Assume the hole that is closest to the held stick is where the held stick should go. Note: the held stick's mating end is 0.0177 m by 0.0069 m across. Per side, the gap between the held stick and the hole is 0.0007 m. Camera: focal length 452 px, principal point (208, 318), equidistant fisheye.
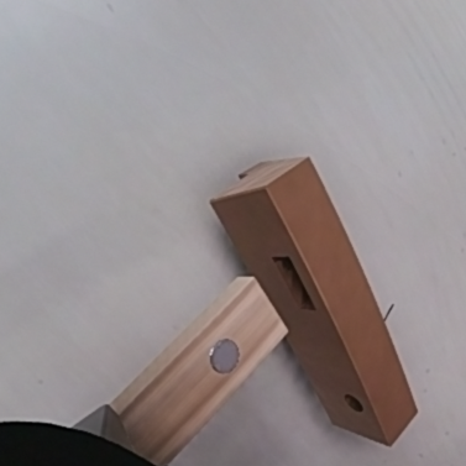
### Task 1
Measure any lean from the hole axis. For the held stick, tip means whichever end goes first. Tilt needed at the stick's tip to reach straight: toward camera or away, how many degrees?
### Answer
Toward, 2°

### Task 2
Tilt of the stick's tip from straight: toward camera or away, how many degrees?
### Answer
Away, 2°

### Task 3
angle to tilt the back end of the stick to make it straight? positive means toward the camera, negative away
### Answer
-2°

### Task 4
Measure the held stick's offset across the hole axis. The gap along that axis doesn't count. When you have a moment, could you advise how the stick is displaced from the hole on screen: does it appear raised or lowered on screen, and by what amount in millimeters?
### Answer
Raised, 1 mm

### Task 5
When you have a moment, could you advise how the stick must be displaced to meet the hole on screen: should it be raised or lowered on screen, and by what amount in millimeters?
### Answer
Lowered, 1 mm

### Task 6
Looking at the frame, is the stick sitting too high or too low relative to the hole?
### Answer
Too high

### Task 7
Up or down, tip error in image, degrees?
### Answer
Up 5°

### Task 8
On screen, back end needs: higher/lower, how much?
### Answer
Higher, 5°

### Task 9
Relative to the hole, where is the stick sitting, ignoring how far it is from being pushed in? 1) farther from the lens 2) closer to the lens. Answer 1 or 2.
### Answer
2
